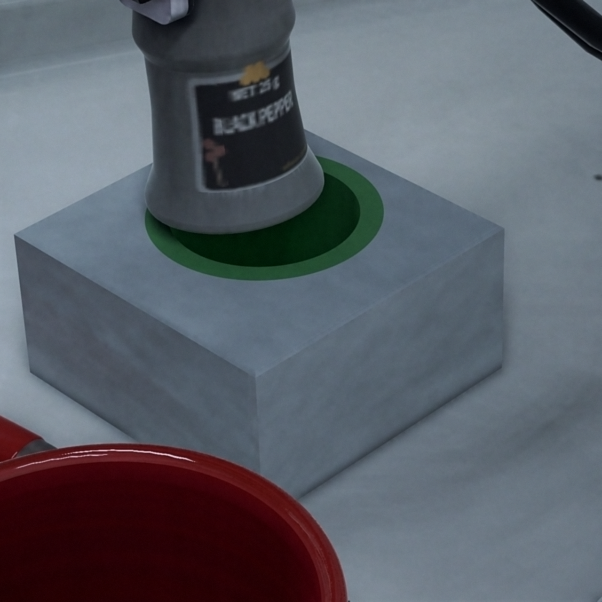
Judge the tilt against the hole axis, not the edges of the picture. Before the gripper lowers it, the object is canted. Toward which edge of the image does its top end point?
Left

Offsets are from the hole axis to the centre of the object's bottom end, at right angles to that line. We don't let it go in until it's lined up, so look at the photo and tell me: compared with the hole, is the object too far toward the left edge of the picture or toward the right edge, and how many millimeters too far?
Toward the left edge, 6.9 mm

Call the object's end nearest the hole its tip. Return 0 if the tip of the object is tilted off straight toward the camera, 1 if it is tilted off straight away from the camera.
0

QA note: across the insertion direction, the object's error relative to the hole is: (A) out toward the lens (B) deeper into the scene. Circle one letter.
B

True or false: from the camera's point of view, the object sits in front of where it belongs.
False

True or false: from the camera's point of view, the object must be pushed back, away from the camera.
False
